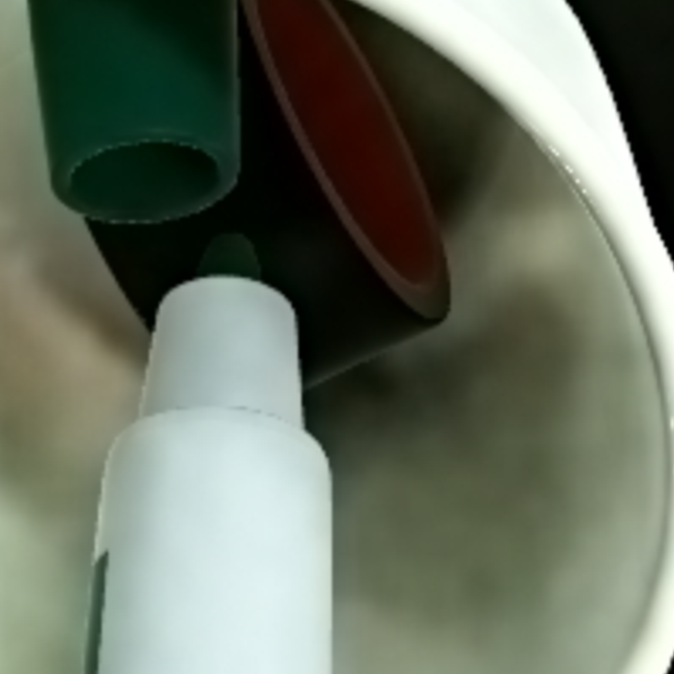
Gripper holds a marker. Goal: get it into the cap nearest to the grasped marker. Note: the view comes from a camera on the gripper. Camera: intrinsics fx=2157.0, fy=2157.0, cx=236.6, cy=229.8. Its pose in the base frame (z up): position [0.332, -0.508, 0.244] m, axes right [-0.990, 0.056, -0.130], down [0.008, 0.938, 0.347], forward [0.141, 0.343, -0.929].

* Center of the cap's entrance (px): (145,181)
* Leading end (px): (230,242)
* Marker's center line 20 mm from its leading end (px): (218,451)
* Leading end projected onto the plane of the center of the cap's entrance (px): (224,139)
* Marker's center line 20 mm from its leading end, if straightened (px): (245,468)
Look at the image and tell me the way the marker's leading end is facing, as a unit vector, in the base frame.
[0.03, -0.55, -0.84]
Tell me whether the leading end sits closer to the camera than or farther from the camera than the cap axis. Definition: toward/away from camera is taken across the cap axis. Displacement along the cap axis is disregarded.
Closer
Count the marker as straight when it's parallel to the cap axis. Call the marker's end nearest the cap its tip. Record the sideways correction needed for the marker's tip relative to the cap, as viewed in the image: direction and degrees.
Left, 6°
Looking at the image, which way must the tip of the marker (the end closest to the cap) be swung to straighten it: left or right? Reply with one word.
left
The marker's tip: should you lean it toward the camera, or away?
toward
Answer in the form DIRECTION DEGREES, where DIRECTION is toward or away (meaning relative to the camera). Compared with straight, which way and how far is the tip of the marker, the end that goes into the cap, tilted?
away 9
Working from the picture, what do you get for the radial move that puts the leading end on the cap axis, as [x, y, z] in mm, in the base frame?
[7.7, 4.8, -3.1]
